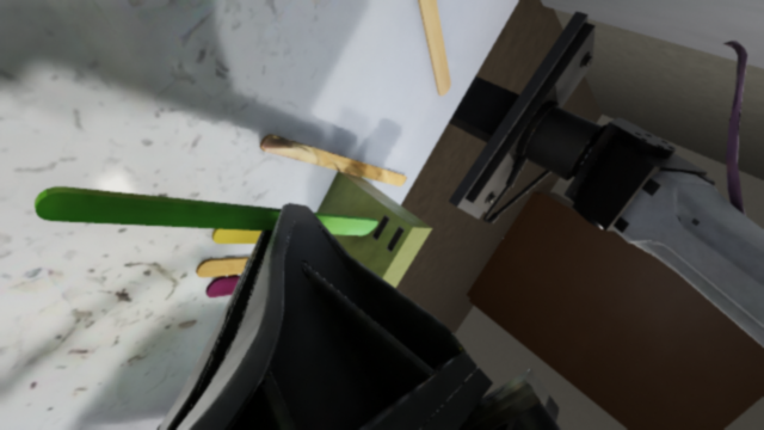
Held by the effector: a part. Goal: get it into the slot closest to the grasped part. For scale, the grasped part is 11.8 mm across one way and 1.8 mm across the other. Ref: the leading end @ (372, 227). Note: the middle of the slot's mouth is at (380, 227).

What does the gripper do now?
Roll the part 16° counterclockwise, as seen from its tail end. Move the part 0.7 mm toward the camera. Then slide it straight in.
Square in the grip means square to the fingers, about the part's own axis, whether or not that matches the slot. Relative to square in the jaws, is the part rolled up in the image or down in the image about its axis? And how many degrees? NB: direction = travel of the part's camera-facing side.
0°
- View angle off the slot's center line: 32°
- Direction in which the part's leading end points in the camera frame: [0.51, 0.07, 0.86]
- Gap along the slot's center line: 6.8 mm
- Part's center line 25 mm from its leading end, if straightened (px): (343, 226)
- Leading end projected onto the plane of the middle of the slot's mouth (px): (379, 227)
